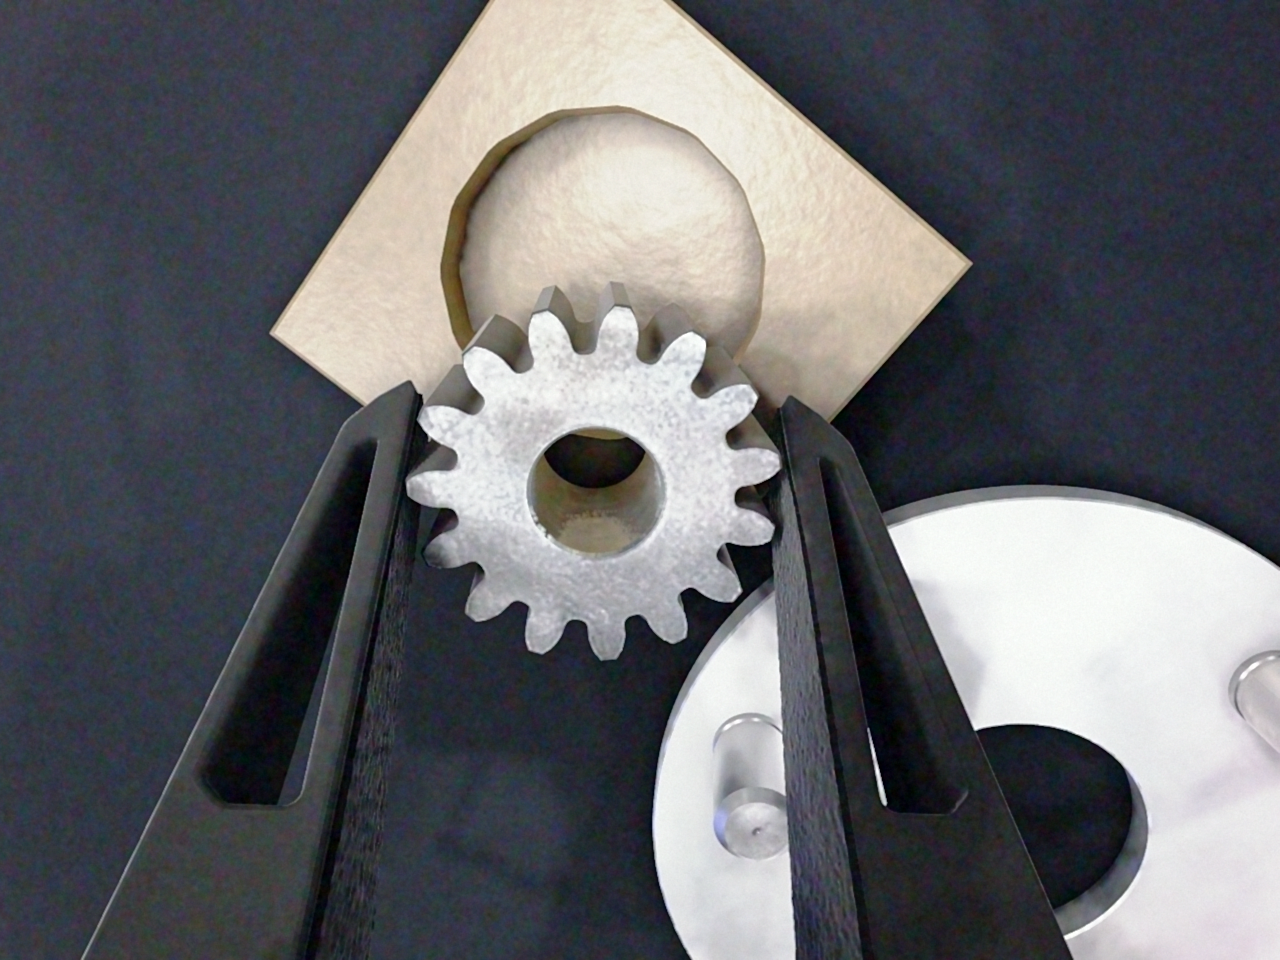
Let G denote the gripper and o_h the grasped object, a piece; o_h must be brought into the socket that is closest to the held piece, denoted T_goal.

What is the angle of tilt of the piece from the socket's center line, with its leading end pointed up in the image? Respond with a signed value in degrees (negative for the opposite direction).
1

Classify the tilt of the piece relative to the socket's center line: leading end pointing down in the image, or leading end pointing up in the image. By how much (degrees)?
up, 1°

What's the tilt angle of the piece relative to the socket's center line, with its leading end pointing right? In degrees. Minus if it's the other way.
-7

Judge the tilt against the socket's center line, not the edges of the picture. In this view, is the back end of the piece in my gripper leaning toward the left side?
No

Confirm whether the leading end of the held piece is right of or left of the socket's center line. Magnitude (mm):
left, 1 mm

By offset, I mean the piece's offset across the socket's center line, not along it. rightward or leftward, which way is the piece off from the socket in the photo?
leftward

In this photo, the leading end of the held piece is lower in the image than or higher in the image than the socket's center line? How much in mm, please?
lower, 21 mm
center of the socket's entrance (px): (601, 280)
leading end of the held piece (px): (594, 436)
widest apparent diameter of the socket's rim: 333 px
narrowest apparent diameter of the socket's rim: 321 px
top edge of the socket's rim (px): (599, 104)
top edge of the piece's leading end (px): (592, 279)
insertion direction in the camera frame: [0.07, -0.28, 0.96]
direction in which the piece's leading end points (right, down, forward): [-0.05, -0.30, 0.95]

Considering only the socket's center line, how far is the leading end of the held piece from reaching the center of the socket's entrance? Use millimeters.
Unclear from nearly end-on: roughly 2 to 16 mm. A look from the side would help.
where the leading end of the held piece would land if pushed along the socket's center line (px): (598, 429)
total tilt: 7°
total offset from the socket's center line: 21 mm
